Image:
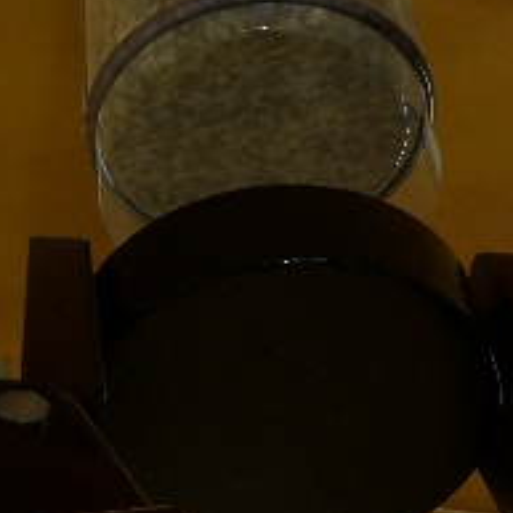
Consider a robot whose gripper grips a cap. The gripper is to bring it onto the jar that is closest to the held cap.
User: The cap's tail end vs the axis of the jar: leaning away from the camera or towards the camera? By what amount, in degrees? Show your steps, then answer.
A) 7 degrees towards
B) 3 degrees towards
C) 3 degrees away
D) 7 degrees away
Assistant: If it were straight, the cap would be seen about 51° from end-on
It's seen about 44° from end-on
Its tail end leans 51 - 44 = 7° towards the camera, so its leading end points away from the camera
=> A
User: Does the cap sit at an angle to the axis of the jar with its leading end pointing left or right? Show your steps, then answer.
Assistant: Leading end at (270, 343)
10 mm back along its center line: (283, 408)
If it were straight, that would be at (280, 416)
The difference has a component of 3.7 px right
At about 9.61 px/mm, that's 3.7 / 9.61 = 0.4 mm
Its tail end leans asin(0.4 / 10) = 2° that way, so its leading end points left
=> left
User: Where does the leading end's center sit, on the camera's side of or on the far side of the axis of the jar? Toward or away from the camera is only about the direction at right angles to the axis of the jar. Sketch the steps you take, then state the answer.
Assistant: Leading end at (270, 343), jar at (268, 192)
Gap along the axis ≈ 19.6 mm
Pushed straight on, it lands at (252, 215)
Its miss has a component of 20.9 px away from the camera
Scale that way ≈ 5.85 px/mm
Offset = 20.9 / 5.85 = 3.6 mm
=> far side
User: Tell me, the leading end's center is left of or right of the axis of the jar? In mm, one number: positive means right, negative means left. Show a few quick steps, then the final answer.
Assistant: Leading end at (270, 343), jar at (268, 192)
Gap along the axis ≈ 19.6 mm
Pushed straight on, it lands at (252, 215)
Its miss has a component of 19.1 px left
Scale that way ≈ 8.5 px/mm
Offset = 19.1 / 8.5 = 2.2 mm
=> -2.2
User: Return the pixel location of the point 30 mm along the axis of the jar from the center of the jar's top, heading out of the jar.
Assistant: (299, 396)
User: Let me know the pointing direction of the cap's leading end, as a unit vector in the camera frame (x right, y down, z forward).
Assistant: [0.02, -0.58, 0.82]
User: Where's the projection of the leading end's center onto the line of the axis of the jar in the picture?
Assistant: (288, 319)
